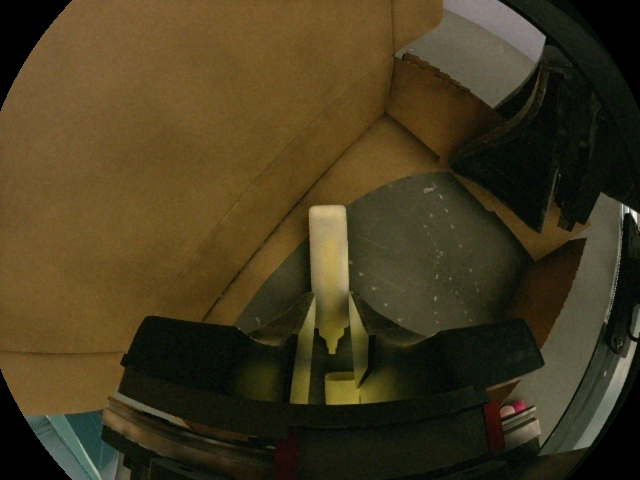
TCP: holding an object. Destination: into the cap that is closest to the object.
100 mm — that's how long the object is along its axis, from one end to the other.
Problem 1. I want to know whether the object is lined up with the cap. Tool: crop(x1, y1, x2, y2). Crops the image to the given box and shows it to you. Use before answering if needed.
crop(270, 290, 380, 400)
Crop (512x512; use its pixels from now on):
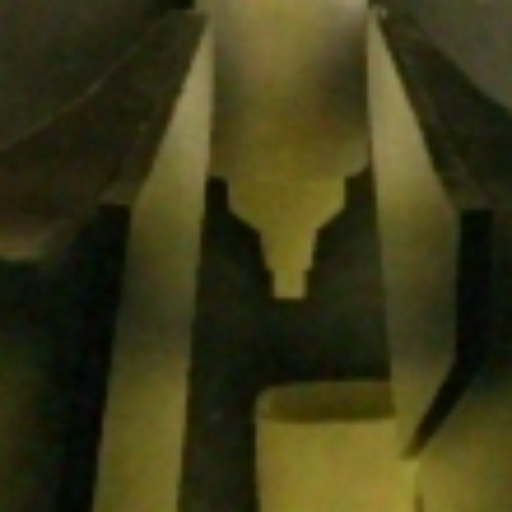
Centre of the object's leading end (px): (289, 295)
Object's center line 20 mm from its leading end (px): (286, 177)
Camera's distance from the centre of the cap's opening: 17.1 cm
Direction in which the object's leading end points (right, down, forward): [0.04, 1.00, 0.06]
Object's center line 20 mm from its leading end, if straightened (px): (285, 169)
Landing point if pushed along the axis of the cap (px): (291, 386)
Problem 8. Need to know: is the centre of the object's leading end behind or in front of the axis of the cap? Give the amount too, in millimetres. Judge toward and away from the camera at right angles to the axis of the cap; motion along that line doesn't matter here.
6 mm behind
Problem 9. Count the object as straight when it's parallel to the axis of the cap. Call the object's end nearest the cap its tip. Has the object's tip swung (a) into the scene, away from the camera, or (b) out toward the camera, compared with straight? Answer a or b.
a
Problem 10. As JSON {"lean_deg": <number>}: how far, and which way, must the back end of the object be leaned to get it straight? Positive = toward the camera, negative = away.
{"lean_deg": -11}
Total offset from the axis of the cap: 9 mm
